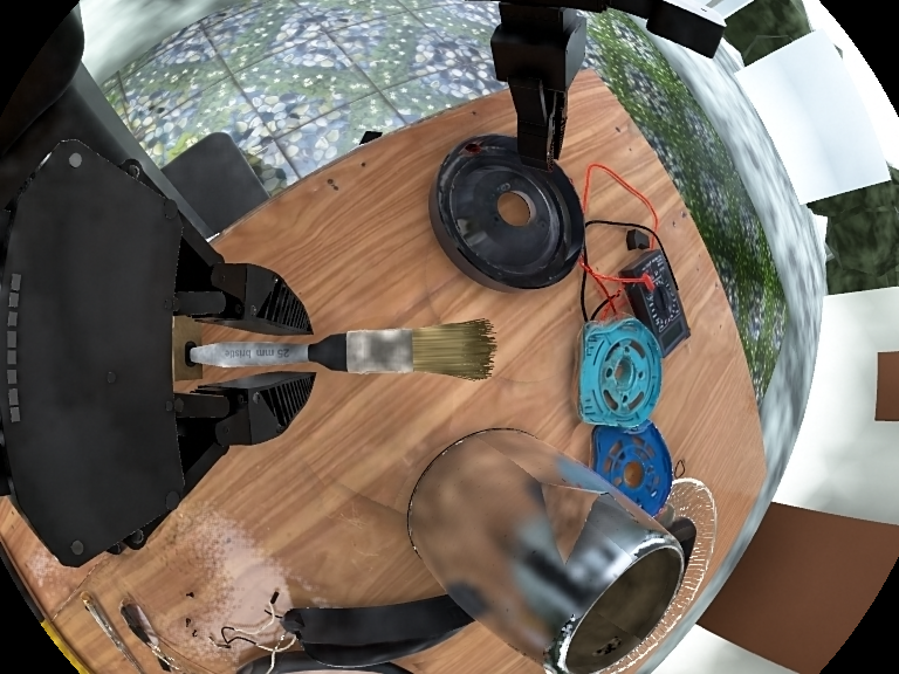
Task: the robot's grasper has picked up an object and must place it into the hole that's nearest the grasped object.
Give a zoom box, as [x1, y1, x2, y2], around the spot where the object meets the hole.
[150, 310, 270, 430]
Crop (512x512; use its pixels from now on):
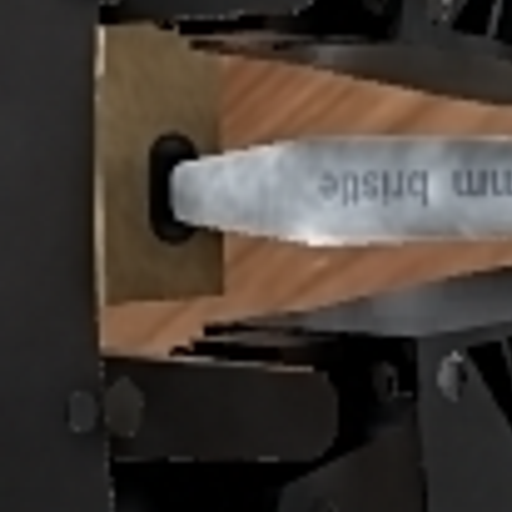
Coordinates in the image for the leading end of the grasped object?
(185, 192)
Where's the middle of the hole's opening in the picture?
(173, 188)
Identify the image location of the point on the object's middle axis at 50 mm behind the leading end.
(416, 189)
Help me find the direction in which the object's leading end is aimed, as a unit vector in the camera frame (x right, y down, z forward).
[-1.00, 0.03, 0.09]
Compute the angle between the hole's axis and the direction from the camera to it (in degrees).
35°
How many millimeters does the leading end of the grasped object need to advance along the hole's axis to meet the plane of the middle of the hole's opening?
3 mm
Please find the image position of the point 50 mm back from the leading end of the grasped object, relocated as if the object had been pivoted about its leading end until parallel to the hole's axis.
(389, 185)
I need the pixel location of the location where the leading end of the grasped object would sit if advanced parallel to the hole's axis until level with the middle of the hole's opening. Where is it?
(174, 192)
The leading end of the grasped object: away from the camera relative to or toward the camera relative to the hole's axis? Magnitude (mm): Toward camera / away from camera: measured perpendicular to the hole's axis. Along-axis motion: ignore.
0 mm
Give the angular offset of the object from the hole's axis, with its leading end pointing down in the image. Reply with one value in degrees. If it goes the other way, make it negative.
-1
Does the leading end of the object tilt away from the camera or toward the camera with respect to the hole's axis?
toward
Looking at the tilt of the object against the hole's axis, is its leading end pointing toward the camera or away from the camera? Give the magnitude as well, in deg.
toward, 6°
